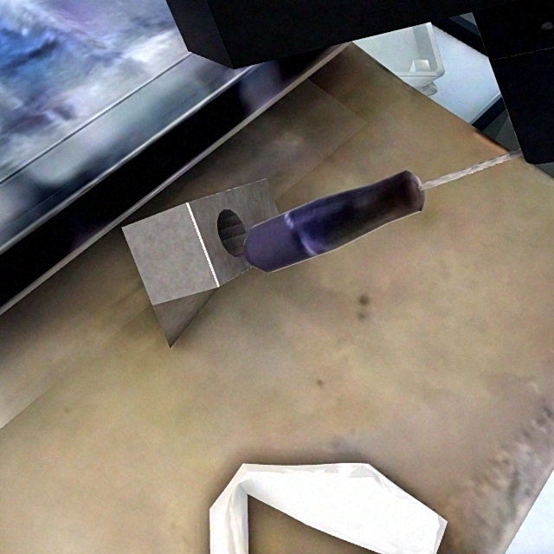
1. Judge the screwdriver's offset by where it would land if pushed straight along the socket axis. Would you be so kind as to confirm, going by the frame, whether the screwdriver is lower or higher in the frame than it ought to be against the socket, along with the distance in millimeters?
Lower, 8 mm
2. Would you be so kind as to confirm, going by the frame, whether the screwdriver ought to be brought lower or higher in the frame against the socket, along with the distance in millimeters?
Higher, 8 mm
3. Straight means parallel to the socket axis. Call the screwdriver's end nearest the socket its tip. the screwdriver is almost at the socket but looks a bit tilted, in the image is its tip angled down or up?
its tip is angled down.
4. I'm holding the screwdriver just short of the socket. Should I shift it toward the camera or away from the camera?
I should shift it away from the camera.
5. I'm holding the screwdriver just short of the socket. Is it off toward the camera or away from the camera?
It's off toward the camera.
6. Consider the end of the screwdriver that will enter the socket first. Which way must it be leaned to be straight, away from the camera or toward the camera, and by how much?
Toward the camera, 2°
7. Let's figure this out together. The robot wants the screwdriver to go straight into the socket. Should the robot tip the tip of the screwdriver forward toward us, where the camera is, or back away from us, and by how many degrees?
Forward toward us, 2 degrees.
